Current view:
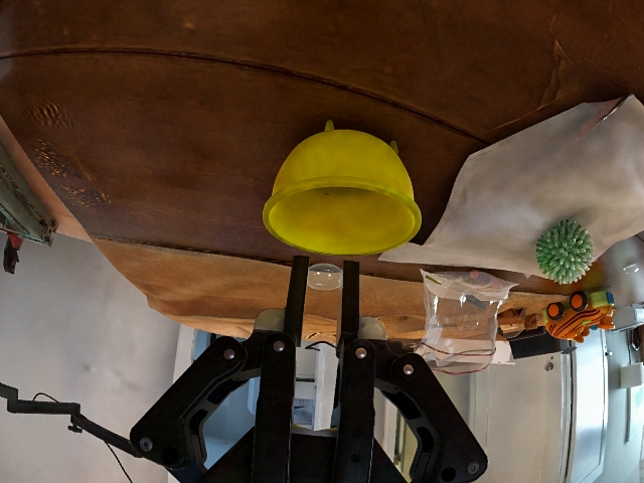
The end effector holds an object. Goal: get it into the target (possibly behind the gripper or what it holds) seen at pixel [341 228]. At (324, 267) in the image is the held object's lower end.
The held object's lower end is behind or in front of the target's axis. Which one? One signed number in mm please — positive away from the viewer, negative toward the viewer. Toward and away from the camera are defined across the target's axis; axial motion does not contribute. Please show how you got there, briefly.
Leading end at (324, 267), target at (341, 228)
Gap along the axis ≈ 3.9 mm
Pushed straight in, it lands at (325, 259)
Its miss has a component of 31.7 px away from the viewer
Scale that way ≈ 0.93 px/mm
Offset = 31.7 / 0.93 = 34.1 mm
=> 34.1

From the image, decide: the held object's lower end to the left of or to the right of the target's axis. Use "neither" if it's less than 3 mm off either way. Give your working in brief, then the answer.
Leading end at (324, 267), target at (341, 228)
Gap along the axis ≈ 3.9 mm
Pushed straight in, it lands at (325, 259)
Its miss has a component of 15.1 px to the left
Scale that way ≈ 2.33 px/mm
Offset = 15.1 / 2.33 = 6.5 mm
=> left

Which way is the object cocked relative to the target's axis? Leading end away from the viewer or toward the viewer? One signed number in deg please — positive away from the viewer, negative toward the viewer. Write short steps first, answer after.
If it were straight, the object would be seen about 71° from end-on
It's seen about 61° from end-on
Its rear end leans 71 - 61 = 10° toward the viewer, so its leading end points away from the viewer
=> 10
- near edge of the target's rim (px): (345, 186)
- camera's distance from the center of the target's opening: 11.5 cm
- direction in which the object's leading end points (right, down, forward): [0.04, -0.83, 0.56]
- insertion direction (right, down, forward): [0.06, -0.91, 0.41]
